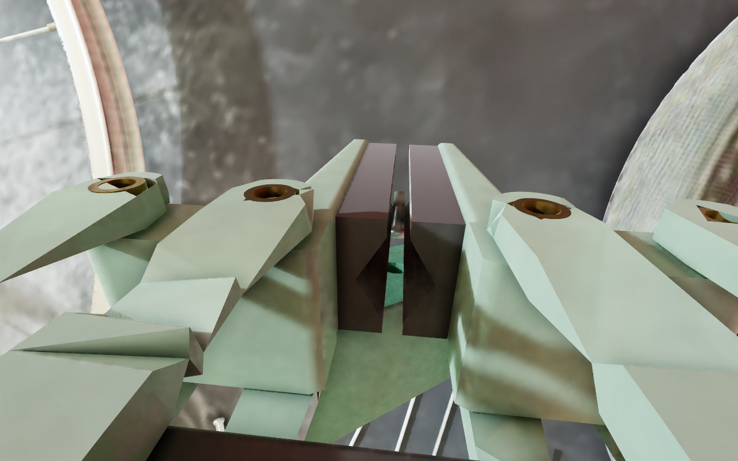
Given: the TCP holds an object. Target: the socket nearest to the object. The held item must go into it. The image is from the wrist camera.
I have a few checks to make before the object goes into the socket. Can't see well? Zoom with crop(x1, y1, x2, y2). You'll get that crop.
crop(340, 180, 460, 300)
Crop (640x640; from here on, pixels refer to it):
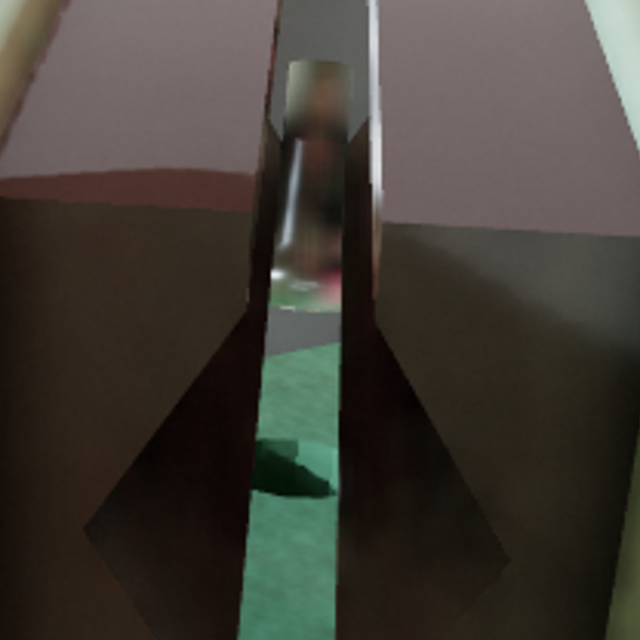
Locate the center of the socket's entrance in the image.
(291, 467)
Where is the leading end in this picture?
(301, 309)
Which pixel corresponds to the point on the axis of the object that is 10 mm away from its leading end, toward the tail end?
(316, 128)
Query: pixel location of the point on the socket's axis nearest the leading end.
(306, 309)
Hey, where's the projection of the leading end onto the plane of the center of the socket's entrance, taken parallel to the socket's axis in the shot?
(287, 467)
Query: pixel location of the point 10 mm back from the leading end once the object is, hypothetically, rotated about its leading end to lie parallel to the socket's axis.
(317, 131)
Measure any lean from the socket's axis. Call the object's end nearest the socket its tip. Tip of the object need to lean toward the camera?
No
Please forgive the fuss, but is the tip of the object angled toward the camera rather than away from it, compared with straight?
Yes
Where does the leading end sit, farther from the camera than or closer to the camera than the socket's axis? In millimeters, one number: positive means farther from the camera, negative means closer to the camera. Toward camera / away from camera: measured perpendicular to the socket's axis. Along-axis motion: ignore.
0
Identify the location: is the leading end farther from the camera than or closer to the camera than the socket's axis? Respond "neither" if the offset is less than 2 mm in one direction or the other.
neither
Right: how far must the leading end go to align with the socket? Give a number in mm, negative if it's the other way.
0
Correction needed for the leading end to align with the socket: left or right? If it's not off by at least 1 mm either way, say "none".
none
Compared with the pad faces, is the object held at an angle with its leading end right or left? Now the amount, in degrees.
Left, 1 degree
